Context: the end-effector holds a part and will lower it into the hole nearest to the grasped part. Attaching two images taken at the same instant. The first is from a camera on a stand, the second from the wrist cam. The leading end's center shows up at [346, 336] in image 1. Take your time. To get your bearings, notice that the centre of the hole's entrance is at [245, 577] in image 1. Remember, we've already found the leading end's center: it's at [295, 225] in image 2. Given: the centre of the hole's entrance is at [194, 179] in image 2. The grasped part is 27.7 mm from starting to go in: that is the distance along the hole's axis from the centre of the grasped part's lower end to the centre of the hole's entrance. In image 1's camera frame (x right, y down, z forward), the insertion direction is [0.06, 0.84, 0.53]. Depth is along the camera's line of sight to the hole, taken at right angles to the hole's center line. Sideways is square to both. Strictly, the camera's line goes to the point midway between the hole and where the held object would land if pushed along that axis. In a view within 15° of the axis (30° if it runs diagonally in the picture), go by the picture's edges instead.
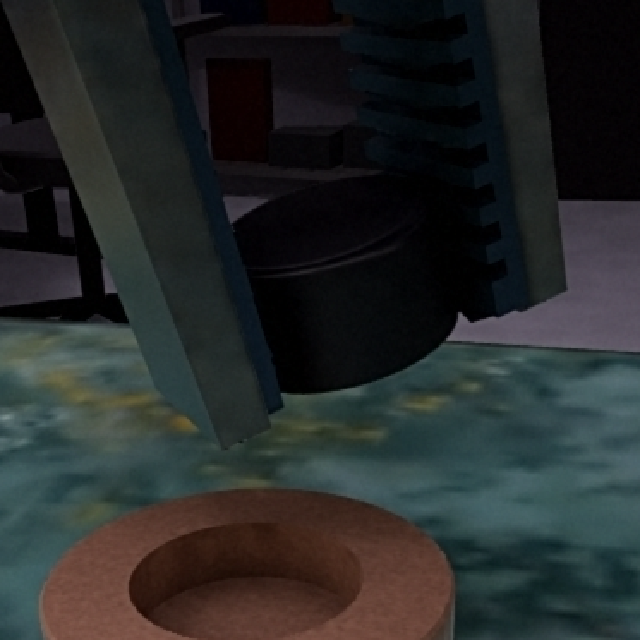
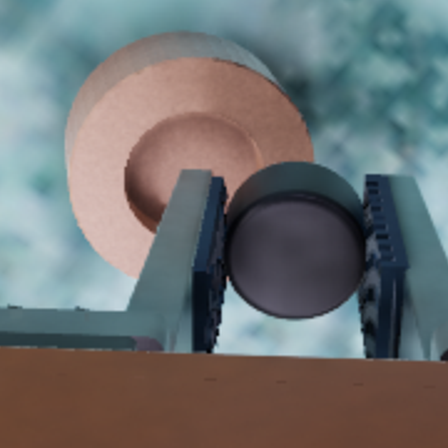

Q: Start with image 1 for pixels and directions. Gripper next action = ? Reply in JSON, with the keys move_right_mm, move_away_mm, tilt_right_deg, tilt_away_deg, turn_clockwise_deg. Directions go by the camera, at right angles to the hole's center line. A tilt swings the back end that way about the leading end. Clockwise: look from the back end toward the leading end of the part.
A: {"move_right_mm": -13.0, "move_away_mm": -6.7, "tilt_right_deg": 12, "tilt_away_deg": 7, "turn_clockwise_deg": 0}
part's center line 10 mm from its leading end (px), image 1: [327, 254]
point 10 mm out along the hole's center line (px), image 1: [240, 504]
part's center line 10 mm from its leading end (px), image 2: [295, 250]
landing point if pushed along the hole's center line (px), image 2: [264, 171]
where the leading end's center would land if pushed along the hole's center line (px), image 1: [348, 547]
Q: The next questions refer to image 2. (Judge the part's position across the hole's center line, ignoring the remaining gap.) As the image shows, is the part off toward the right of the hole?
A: Yes
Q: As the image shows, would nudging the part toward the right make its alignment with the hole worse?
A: Yes
